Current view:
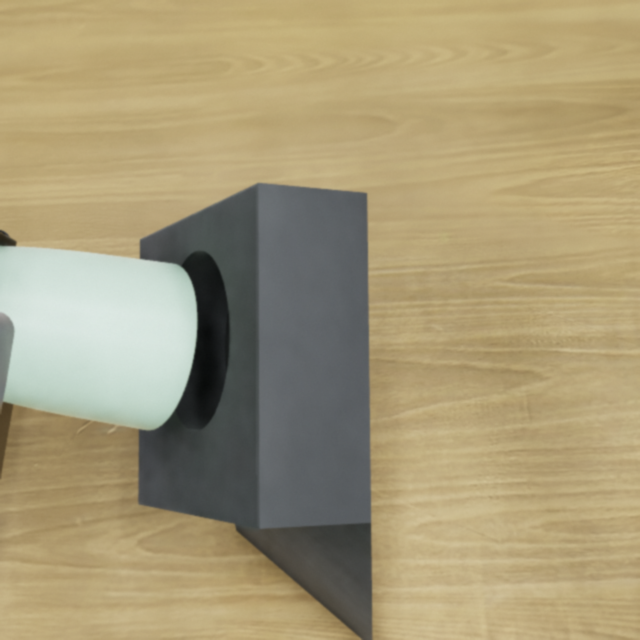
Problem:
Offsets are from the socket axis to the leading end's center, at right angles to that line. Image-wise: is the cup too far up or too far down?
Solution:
Too far down
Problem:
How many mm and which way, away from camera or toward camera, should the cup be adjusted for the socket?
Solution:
24.6 mm toward the camera.
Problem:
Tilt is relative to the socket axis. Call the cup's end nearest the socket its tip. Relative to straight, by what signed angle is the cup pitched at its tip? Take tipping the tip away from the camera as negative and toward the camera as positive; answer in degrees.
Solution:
-5°
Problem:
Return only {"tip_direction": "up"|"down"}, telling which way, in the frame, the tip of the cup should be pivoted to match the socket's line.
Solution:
{"tip_direction": "up"}
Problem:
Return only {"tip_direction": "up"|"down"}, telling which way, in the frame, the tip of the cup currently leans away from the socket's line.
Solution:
{"tip_direction": "down"}
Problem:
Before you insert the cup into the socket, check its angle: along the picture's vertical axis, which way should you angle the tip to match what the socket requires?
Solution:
Up
